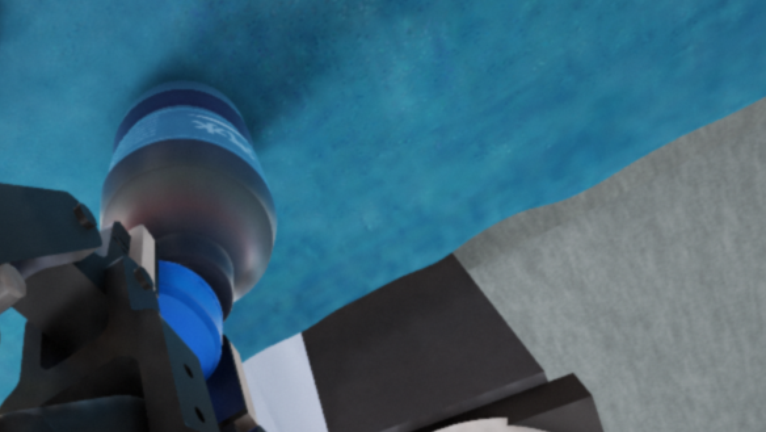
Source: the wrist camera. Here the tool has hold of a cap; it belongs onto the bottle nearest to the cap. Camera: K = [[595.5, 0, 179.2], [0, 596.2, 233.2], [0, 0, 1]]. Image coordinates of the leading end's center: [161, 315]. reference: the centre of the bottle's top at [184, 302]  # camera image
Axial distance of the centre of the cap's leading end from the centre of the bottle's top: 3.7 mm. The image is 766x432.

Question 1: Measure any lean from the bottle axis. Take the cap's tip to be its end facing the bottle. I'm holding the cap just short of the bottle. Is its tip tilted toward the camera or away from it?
Away from the camera.
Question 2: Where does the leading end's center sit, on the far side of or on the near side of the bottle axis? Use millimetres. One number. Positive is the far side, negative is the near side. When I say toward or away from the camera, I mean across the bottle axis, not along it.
+2
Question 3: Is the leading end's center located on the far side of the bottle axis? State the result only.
yes
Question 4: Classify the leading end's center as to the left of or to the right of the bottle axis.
left
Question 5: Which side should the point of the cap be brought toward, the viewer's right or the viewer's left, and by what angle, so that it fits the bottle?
The viewer's left, 3°
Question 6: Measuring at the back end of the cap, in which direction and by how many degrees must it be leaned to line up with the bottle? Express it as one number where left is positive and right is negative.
-3°
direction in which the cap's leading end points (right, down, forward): [0.05, -0.40, 0.91]
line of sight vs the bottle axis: 35°
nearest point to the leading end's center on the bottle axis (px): [184, 310]
